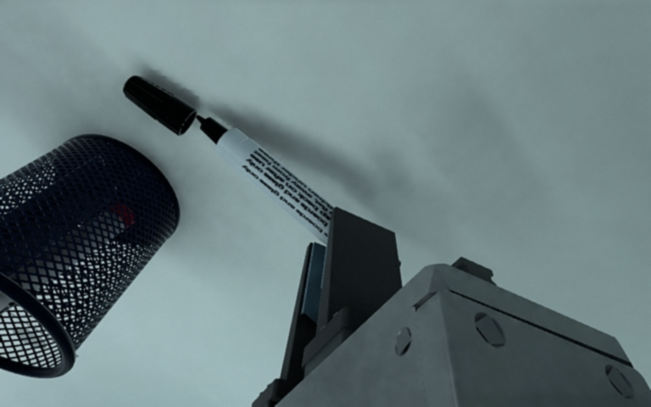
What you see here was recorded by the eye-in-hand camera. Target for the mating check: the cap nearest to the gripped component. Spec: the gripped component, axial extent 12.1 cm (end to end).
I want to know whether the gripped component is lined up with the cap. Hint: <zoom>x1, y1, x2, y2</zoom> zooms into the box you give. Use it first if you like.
<zoom>140, 60, 240, 160</zoom>
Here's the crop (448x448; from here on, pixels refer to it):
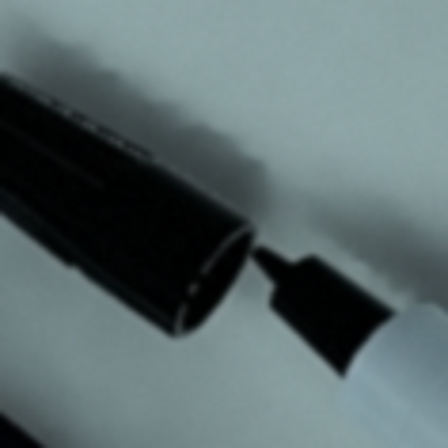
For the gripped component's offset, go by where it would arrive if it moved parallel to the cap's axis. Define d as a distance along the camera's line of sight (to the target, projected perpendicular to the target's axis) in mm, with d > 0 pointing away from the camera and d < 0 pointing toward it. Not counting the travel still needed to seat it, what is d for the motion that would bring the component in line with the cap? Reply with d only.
4.3
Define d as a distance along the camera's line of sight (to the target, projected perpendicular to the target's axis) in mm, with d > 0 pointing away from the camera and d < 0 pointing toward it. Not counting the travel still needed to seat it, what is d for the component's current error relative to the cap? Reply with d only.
-4.3
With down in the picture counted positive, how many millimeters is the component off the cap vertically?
-5.3 mm
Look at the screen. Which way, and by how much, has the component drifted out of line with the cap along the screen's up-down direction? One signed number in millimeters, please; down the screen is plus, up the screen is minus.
-5.3 mm
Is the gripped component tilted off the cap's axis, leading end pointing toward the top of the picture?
yes
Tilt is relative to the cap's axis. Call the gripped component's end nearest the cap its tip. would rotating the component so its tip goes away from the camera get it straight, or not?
no
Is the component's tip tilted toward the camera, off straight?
No.
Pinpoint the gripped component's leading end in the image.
(257, 252)
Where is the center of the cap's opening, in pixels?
(216, 281)
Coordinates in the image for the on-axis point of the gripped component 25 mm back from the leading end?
(425, 389)
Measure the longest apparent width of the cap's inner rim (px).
120 px
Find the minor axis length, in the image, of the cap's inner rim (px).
29 px
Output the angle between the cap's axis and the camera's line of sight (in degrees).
77.1 degrees
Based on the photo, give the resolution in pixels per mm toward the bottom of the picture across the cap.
8.9
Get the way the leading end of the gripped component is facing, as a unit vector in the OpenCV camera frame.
[-0.77, -0.63, 0.12]
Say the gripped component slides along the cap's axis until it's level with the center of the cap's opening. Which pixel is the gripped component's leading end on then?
(235, 237)
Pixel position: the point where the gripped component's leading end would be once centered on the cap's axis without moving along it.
(238, 296)
